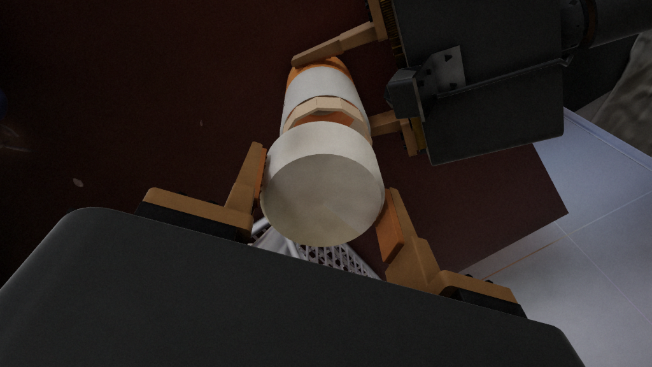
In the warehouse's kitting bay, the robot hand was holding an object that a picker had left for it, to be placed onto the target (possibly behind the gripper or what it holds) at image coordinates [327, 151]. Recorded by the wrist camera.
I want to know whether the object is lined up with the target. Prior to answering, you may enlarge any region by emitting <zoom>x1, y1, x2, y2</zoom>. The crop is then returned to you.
<zoom>240, 50, 420, 230</zoom>
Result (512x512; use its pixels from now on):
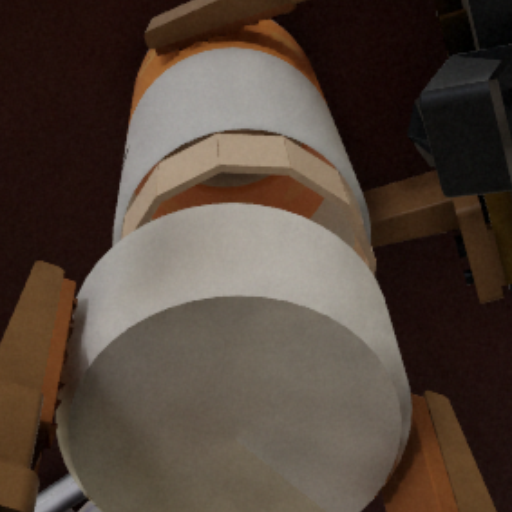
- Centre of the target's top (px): (247, 287)
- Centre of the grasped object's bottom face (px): (230, 349)
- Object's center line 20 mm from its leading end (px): (234, 425)
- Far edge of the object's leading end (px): (242, 472)
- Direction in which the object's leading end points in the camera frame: [-0.04, -0.57, 0.82]
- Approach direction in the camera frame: [-0.04, -0.50, 0.86]
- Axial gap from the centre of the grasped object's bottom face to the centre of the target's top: 2.8 cm
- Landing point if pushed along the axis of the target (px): (224, 275)
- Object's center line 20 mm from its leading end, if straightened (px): (234, 415)
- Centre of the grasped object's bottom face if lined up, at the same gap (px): (255, 363)
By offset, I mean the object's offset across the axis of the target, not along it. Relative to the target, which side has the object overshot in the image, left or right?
Left
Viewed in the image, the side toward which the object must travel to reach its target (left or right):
Right
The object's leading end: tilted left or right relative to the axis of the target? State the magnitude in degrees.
Right, 1°
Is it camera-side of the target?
Yes.
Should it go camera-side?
No.
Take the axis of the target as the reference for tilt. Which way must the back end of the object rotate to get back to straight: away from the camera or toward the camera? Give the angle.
Toward the camera, 5°
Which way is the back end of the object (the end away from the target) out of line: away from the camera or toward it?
Away from the camera
